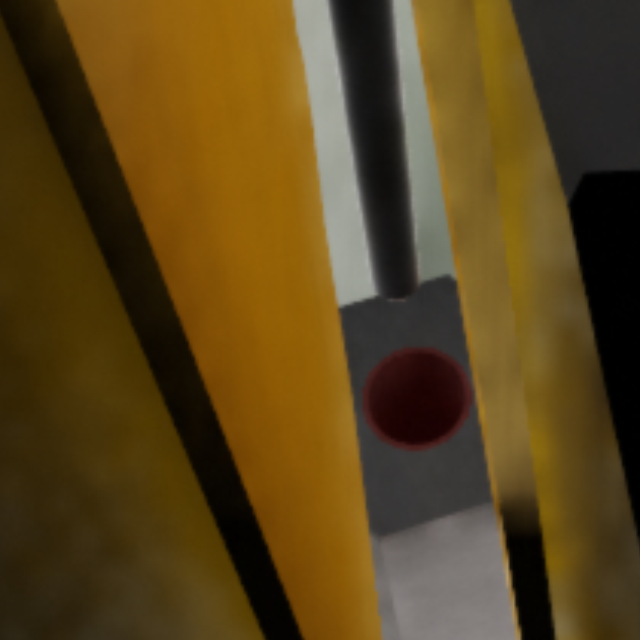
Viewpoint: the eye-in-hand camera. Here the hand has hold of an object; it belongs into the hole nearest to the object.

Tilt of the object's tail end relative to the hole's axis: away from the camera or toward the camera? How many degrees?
away, 5°

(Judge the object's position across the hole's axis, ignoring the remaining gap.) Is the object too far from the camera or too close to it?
Too far from the camera, by 5.1 mm.

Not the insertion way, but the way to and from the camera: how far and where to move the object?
5.1 mm closer to the camera

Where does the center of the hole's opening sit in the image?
(416, 397)

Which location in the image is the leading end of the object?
(396, 287)

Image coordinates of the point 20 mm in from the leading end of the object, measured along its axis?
(377, 134)

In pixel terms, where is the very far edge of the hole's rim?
(409, 352)

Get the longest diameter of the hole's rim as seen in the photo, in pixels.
99 px

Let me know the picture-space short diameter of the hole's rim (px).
92 px

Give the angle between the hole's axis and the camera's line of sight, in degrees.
28°

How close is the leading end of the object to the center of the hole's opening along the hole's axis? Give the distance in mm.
10.2 mm

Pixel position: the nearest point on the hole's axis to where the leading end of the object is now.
(407, 339)

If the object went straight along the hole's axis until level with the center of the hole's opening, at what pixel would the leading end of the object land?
(406, 346)

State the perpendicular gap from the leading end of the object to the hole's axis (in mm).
5.1 mm
